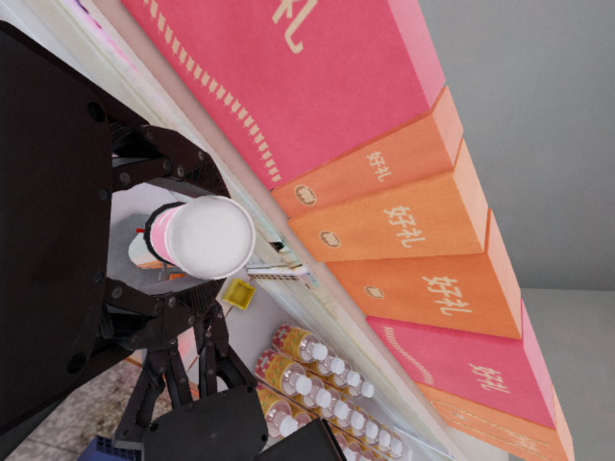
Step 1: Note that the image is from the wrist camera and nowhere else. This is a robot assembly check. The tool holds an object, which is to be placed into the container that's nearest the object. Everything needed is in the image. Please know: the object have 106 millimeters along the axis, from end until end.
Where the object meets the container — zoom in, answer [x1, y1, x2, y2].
[100, 190, 240, 330]
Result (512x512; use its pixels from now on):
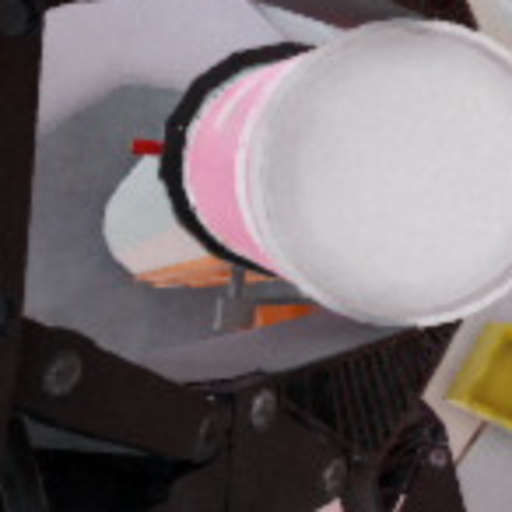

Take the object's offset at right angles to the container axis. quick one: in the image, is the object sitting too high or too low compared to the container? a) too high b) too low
b

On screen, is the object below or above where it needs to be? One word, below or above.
below

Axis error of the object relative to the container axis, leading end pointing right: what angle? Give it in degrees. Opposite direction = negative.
0.7

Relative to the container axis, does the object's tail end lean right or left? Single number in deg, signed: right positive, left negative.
-0.7

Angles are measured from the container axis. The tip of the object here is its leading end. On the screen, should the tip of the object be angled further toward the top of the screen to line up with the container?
No

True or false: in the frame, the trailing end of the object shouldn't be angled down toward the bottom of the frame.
True

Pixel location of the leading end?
x=306, y=165

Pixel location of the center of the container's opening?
x=305, y=158

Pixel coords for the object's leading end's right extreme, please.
x=411, y=175

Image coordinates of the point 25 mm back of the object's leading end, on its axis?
x=327, y=166

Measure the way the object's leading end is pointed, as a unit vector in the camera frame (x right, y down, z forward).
[-0.64, 0.00, 0.77]

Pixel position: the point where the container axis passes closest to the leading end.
x=330, y=145

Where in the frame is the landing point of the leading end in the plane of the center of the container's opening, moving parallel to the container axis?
x=282, y=176
